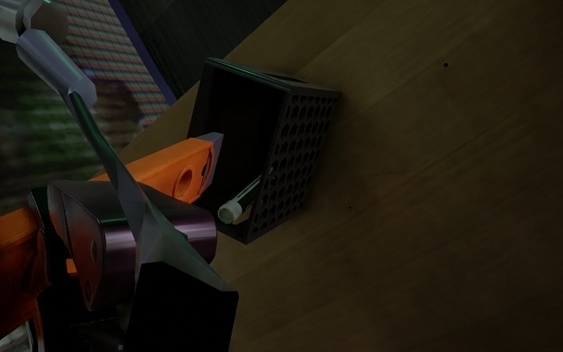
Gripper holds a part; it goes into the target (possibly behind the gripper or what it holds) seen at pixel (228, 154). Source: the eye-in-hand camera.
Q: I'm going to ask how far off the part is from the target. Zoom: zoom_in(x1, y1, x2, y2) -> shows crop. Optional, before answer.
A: zoom_in(10, 2, 360, 352)
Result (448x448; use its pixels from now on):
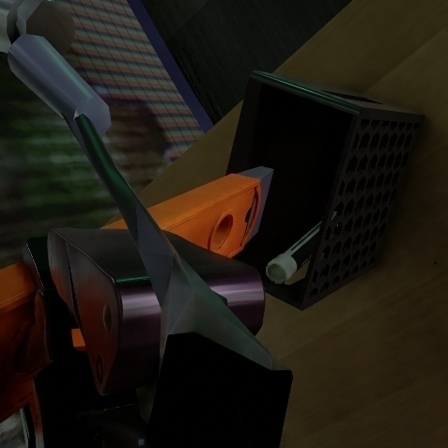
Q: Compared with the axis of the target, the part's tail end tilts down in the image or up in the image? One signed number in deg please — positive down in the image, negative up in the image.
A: 9
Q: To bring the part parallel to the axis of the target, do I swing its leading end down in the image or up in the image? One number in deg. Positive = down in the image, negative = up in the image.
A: 9
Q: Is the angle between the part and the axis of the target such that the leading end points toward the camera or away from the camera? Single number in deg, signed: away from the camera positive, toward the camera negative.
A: 8
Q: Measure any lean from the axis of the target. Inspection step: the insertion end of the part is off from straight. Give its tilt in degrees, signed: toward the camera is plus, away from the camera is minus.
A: -8°
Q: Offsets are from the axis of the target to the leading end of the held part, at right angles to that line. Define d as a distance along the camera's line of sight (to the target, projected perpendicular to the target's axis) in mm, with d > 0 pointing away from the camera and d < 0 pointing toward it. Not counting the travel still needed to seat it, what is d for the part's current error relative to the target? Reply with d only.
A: 2.7
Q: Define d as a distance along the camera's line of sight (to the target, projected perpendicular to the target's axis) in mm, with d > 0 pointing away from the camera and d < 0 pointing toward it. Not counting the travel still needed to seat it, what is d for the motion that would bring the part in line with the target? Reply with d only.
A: -2.7
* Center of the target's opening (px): (280, 195)
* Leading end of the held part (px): (259, 199)
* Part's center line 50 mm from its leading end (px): (221, 221)
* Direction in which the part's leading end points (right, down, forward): [0.24, -0.27, 0.93]
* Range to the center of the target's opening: 35.1 cm
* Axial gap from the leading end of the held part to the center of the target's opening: 20.1 mm
